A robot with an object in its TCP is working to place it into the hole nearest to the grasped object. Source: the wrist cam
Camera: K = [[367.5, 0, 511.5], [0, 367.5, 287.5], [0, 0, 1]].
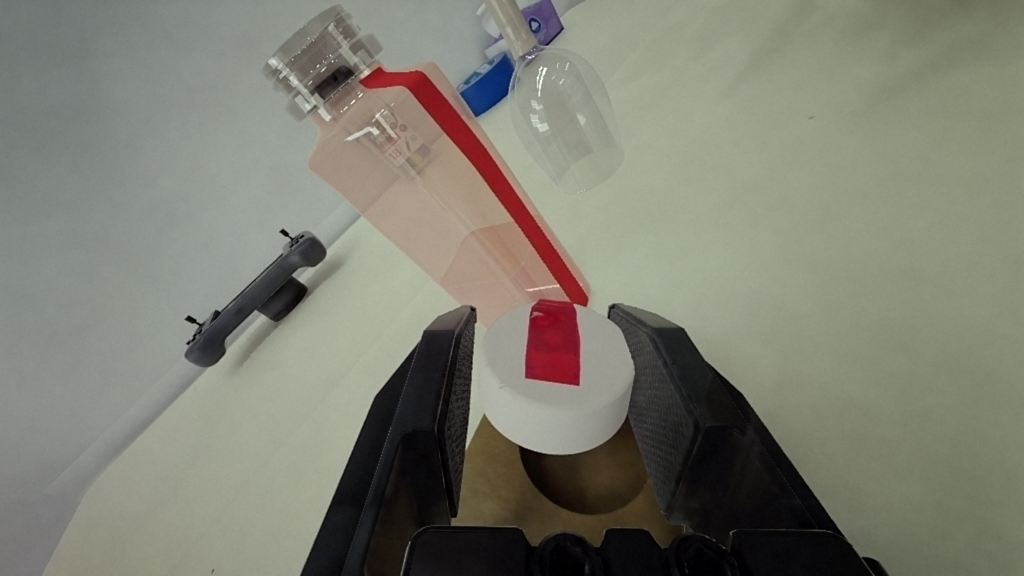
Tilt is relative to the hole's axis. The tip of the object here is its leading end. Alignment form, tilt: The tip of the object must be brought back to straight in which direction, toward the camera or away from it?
The tip must be brought back 12° away from the camera.
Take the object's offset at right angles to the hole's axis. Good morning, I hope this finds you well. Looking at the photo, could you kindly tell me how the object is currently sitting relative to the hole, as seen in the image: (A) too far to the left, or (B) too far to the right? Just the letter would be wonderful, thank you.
A
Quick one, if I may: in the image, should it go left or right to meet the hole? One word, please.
right
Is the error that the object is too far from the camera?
Yes
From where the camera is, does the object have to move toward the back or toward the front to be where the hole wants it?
front
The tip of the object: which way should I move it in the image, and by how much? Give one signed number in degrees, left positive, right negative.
-4°
